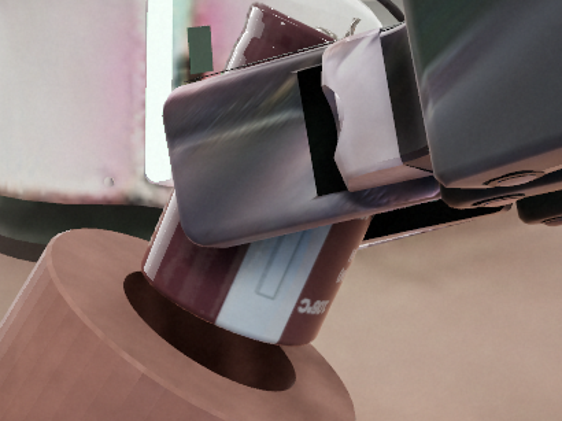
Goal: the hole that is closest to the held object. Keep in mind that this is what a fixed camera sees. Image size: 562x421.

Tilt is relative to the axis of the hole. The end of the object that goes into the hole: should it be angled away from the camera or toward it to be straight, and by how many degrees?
Away from the camera, 2.9°
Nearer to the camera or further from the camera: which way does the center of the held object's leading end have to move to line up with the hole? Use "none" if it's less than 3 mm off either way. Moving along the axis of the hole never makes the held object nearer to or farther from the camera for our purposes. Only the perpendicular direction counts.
none
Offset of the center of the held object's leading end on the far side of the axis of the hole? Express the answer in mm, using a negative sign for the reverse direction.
0.0
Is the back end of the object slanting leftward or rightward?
It slants leftward.
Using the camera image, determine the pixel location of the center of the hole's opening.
(212,329)
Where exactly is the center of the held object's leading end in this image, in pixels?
(228,304)
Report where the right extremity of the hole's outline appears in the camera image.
(295,382)
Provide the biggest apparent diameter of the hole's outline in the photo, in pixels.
199 px
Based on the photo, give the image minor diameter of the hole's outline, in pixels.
67 px
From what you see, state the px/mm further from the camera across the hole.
2.1
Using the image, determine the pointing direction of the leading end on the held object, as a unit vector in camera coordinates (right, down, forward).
[-0.44, 0.88, 0.20]
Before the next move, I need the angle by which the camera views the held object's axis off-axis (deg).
75.0°
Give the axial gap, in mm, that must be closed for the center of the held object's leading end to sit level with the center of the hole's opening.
5.1 mm
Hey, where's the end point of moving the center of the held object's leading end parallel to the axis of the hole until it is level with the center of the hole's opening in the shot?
(212,329)
